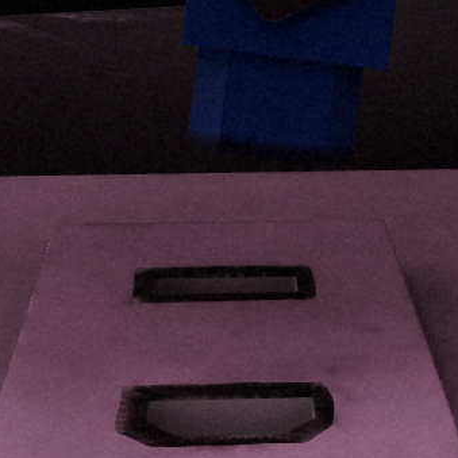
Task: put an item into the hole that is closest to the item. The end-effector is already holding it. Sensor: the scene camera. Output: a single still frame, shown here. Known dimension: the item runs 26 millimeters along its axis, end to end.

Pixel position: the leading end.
(268, 150)

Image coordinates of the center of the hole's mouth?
(230, 413)

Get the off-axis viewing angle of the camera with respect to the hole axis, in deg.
62.5

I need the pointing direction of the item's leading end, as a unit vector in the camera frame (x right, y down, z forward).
[-0.13, 0.98, 0.15]

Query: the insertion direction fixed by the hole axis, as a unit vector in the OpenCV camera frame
[0.00, 0.96, 0.27]

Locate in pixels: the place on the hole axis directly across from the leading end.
(227, 168)

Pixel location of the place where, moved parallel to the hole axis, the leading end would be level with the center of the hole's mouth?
(269, 387)

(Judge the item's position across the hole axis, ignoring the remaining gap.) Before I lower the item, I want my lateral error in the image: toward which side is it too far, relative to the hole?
The right.

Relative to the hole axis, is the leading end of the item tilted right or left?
Left

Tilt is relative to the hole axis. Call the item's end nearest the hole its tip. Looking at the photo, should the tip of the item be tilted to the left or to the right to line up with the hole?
To the right.

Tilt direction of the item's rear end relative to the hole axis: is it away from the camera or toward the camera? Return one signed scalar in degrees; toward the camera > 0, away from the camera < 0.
-7.2

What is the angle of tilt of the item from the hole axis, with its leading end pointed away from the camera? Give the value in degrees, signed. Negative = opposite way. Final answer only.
-7.2

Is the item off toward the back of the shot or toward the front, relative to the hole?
Toward the back

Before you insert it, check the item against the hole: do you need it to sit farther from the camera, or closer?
Closer

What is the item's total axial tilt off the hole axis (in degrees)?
10.7
